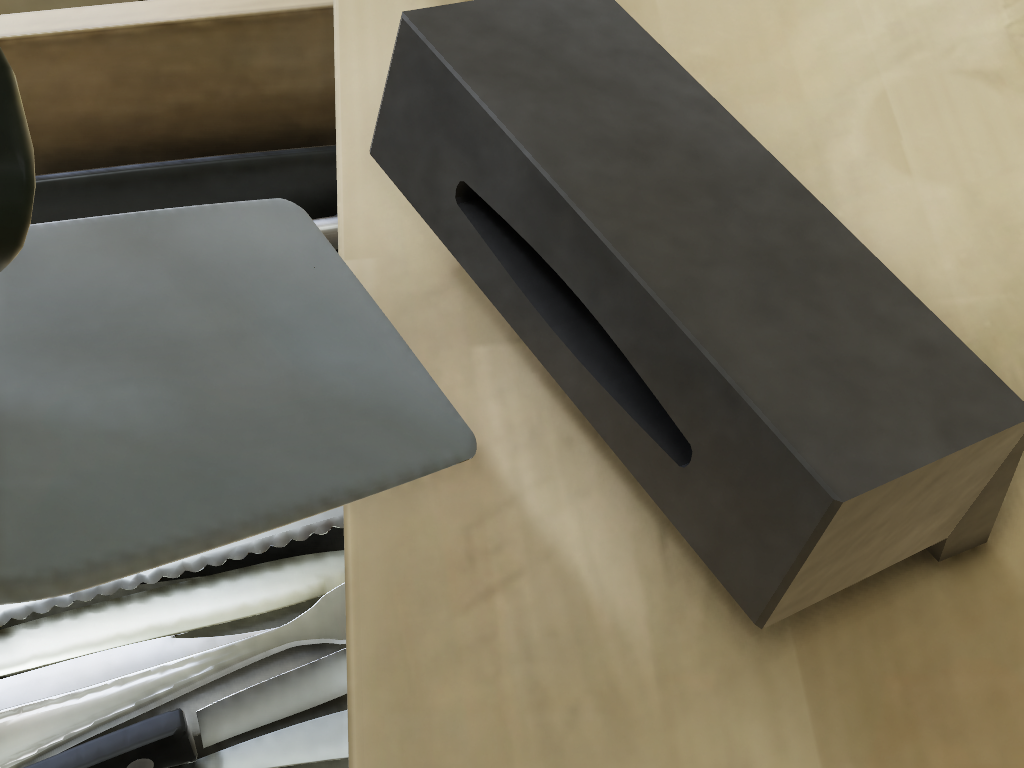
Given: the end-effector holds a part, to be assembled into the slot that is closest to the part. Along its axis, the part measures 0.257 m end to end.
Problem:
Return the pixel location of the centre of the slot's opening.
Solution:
(566, 315)
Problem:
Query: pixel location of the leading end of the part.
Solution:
(385, 315)
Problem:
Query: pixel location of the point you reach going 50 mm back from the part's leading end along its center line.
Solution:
(44, 393)
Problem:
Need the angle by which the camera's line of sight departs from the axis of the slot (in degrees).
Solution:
54 degrees
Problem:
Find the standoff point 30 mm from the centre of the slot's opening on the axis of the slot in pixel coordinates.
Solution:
(396, 367)
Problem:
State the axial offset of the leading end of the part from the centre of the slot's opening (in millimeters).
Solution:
26.8 mm
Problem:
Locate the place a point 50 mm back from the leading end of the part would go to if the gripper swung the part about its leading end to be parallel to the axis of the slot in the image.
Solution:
(43, 413)
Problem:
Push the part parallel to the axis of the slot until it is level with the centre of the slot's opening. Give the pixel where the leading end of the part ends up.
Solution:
(535, 272)
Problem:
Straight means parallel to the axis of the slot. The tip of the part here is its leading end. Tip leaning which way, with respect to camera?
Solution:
Away from the camera.
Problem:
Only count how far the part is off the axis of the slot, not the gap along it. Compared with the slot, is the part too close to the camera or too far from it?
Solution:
Too far
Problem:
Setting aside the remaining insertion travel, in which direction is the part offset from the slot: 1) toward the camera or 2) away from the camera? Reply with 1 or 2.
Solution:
2
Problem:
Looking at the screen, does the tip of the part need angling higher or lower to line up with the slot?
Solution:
Higher
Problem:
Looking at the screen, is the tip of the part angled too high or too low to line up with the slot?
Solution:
Too low
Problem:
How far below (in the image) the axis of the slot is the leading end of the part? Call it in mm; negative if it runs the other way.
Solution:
-7.3
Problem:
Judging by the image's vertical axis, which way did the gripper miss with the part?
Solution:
Up
